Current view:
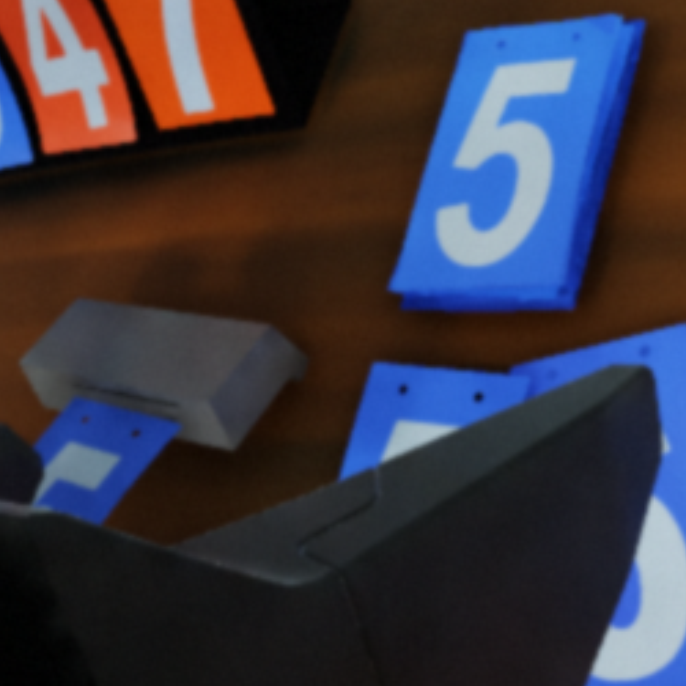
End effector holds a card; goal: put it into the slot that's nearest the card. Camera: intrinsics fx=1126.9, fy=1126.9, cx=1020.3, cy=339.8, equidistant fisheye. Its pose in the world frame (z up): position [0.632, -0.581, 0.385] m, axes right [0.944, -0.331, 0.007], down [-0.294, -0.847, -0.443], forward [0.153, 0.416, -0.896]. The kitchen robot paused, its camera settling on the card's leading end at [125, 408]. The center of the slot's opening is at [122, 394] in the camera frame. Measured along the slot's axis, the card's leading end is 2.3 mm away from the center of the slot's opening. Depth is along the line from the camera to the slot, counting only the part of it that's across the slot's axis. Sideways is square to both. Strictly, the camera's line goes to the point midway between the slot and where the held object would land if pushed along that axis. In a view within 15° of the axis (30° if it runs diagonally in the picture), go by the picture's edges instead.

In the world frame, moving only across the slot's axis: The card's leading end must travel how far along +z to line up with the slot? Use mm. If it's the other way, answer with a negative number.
5.2
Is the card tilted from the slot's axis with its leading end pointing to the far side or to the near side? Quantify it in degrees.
near side, 1°
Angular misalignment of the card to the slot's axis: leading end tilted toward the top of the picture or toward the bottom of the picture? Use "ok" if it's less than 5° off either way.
ok
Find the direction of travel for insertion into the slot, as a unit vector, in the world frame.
[0.41, 0.82, -0.40]
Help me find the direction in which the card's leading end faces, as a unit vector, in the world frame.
[0.42, 0.81, -0.40]
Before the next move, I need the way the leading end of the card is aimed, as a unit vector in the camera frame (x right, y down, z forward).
[0.13, -0.63, 0.76]
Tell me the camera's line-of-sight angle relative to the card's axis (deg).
66°
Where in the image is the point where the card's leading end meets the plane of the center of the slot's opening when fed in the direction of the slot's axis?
[129, 404]
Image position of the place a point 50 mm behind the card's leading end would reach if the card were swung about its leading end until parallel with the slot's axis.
[59, 492]
